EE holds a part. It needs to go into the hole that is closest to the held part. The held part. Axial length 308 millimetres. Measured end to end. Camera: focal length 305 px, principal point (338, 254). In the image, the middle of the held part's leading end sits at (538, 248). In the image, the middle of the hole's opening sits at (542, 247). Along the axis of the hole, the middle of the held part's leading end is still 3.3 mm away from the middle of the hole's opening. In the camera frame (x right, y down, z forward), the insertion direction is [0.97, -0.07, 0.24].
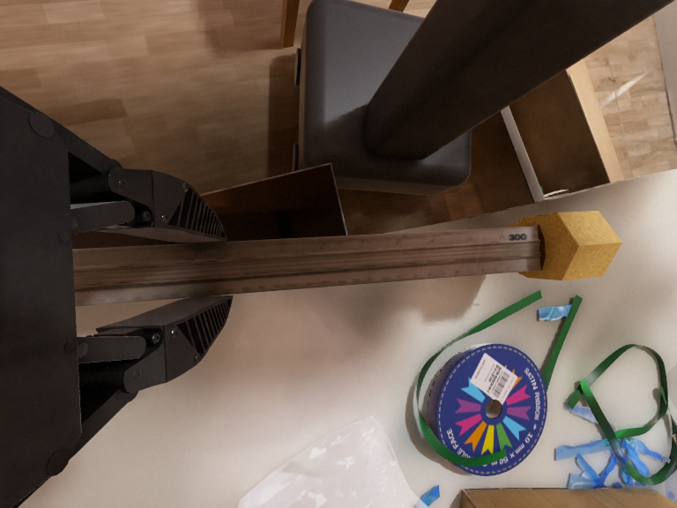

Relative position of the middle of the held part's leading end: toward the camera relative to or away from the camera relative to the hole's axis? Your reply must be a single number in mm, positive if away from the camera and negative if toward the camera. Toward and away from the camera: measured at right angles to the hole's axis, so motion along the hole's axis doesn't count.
-0.4
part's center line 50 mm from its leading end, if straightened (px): (478, 252)
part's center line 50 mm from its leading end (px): (475, 252)
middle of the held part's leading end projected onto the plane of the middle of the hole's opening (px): (542, 247)
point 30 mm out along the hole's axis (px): (506, 249)
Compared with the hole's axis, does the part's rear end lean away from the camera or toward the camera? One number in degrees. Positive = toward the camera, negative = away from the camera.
-4
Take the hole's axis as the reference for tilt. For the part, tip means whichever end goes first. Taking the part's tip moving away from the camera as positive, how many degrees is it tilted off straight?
-4°
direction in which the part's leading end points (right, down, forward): [0.98, -0.06, 0.17]
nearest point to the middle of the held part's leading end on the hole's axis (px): (538, 247)
